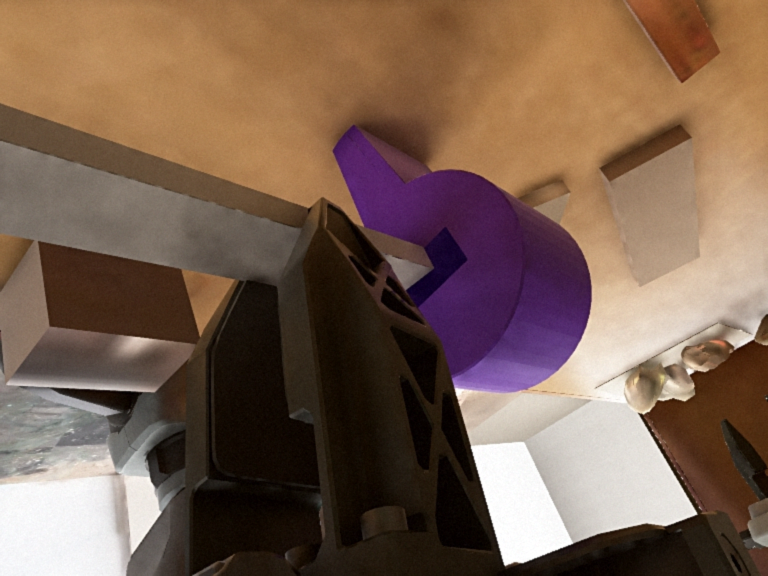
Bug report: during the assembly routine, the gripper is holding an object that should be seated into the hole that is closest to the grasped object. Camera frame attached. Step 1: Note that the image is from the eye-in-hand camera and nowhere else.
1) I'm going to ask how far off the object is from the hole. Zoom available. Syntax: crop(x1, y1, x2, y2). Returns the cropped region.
crop(150, 20, 540, 410)
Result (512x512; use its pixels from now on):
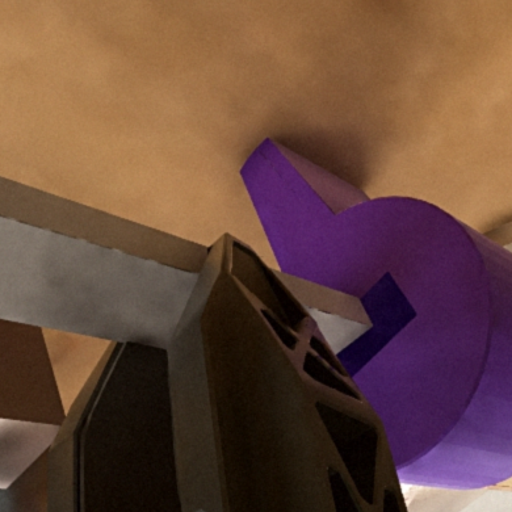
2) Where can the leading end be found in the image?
(331, 338)
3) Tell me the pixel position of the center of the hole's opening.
(361, 333)
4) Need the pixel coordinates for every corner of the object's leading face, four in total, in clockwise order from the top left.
(293, 350), (358, 297), (373, 326), (306, 379)
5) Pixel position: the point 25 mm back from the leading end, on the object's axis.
(254, 317)
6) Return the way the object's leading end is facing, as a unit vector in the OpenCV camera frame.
[0.61, 0.15, 0.77]
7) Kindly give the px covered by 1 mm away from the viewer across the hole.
3.6
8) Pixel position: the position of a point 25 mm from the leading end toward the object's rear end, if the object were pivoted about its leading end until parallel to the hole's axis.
(249, 312)
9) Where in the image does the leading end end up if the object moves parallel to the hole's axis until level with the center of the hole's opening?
(336, 340)
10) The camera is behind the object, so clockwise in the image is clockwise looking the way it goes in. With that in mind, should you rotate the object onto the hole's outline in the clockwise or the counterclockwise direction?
Rotate it in the counterclockwise direction.
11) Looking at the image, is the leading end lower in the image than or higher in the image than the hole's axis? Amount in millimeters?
3.1 mm lower
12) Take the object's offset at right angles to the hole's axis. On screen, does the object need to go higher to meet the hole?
Yes
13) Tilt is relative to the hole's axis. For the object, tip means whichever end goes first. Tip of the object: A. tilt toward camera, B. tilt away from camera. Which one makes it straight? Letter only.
A
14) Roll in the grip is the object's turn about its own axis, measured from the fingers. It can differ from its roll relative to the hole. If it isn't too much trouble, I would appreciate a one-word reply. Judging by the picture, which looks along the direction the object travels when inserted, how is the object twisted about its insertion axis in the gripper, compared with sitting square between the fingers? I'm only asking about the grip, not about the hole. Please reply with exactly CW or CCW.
CCW
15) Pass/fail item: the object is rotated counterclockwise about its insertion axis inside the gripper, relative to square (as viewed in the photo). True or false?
True
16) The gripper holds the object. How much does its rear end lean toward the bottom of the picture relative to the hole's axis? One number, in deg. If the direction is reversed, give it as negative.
1
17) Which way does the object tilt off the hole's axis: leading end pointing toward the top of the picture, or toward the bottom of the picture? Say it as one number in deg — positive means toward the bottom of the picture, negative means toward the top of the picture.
-1
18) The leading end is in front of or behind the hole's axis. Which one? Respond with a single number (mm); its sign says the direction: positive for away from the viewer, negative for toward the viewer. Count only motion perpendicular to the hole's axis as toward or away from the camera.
5.9
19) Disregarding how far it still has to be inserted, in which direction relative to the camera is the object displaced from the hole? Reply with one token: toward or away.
away
